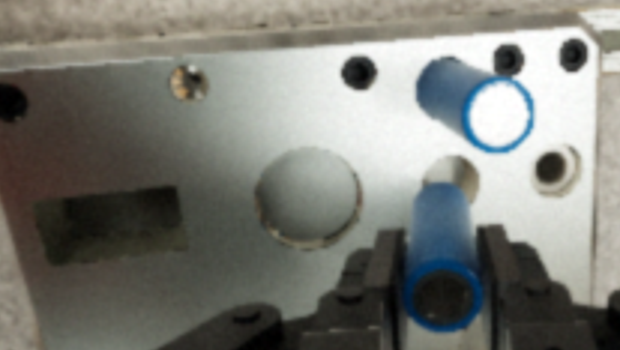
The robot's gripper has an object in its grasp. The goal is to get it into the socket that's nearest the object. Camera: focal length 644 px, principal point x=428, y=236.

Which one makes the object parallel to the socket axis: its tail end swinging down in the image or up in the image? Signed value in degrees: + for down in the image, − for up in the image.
-1

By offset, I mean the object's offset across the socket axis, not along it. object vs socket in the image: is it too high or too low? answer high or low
low

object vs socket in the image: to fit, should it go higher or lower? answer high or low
high

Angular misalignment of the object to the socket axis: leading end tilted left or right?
right

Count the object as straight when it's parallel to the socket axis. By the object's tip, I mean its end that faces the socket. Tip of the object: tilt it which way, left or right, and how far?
14° to the left
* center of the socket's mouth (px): x=451, y=185
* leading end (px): x=440, y=208
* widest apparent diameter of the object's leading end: 58 px
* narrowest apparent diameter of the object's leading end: 55 px
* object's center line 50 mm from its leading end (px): x=442, y=273
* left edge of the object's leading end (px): x=411, y=208
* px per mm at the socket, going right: 3.1
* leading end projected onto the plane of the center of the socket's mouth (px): x=438, y=205
